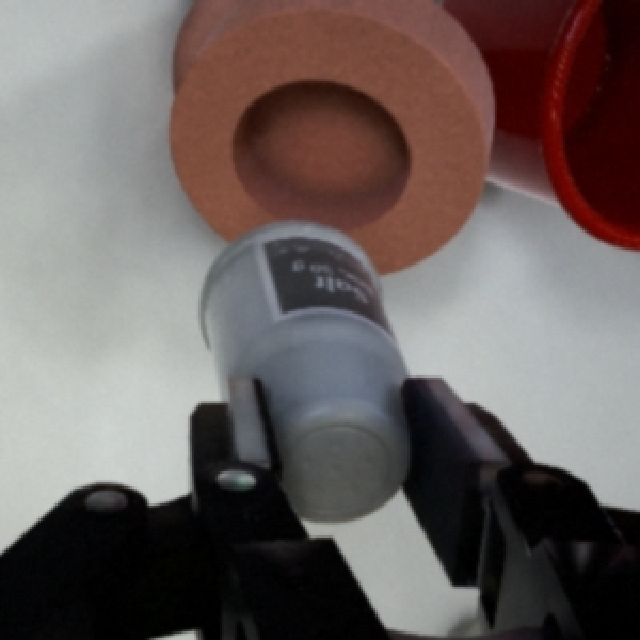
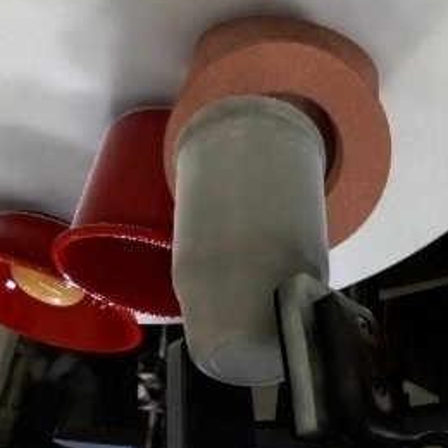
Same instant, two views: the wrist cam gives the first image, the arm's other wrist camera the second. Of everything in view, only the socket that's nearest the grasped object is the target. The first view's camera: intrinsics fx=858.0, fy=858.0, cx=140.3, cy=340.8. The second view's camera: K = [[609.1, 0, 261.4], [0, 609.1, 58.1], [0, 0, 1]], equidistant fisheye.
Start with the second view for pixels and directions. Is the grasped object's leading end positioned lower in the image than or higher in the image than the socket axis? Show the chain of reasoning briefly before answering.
Leading end at (249,156), socket at (278,156)
Gap along the axis ≈ 42.5 mm
Pushed straight in, it lands at (247,133)
Its miss has a component of 22.5 px toward the top of the picture
Scale that way ≈ 2.62 px/mm
Offset = 22.5 / 2.62 = 8.6 mm
Answer: higher
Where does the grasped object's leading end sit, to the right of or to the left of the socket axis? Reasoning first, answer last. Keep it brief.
Leading end at (249,156), socket at (278,156)
Gap along the axis ≈ 42.5 mm
Pushed straight in, it lands at (247,133)
Its miss has a component of 31.3 px to the left
Scale that way ≈ 2.67 px/mm
Offset = 31.3 / 2.67 = 11.7 mm
Answer: left
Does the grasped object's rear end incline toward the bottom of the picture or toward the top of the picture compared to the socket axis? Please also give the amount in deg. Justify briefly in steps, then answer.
Leading end at (249,156)
50 mm back along its center line: (251,284)
If it were straight, that would be at (253,200)
The difference has a component of 91.8 px toward the bottom of the picture
At about 3.99 px/mm, that's 91.8 / 3.99 = 23.0 mm
Its rear end leans asin(23.0 / 50) = 27° that way, so its leading end points toward the top of the picture
Answer: 27 degrees down
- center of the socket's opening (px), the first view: (317,161)
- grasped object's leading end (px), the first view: (288,303)
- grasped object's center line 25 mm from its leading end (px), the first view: (301,349)
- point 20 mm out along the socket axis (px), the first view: (301,204)
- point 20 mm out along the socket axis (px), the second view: (282,167)
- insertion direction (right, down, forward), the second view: [-0.04, -0.04, 1.00]
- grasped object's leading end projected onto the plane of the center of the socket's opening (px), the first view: (323,204)
